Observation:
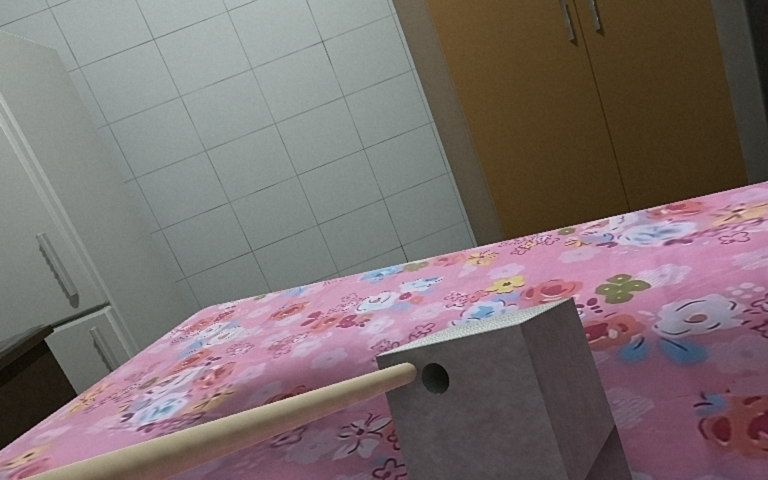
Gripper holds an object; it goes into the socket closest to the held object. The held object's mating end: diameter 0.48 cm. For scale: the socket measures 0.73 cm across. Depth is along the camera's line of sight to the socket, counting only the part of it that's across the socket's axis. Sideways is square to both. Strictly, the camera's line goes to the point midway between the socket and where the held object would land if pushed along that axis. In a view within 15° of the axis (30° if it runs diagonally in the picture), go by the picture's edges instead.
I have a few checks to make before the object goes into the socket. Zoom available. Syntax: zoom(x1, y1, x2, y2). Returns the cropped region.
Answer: zoom(340, 320, 460, 440)
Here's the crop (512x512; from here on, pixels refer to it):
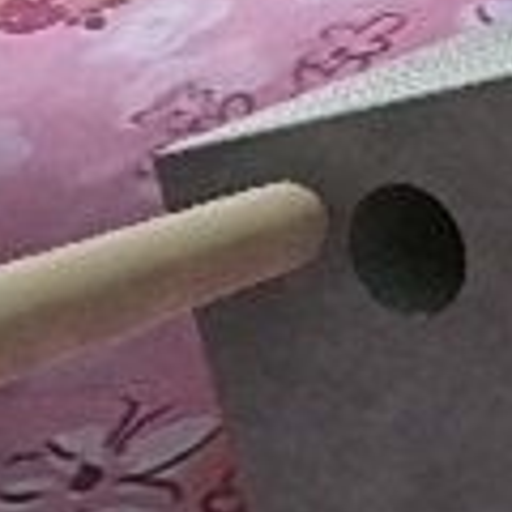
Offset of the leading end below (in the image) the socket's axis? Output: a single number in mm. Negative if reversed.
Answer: -4
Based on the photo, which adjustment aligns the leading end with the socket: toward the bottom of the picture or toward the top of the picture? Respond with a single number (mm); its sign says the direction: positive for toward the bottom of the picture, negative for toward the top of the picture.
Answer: 4
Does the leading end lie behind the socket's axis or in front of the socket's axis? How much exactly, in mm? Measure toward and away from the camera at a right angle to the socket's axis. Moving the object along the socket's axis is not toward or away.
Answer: behind, 4 mm
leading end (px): [300, 219]
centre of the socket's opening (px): [406, 250]
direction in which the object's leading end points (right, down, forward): [0.59, 0.03, 0.81]
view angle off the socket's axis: 34°
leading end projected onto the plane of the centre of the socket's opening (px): [315, 212]
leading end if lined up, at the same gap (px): [391, 258]
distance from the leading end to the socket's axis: 6 mm
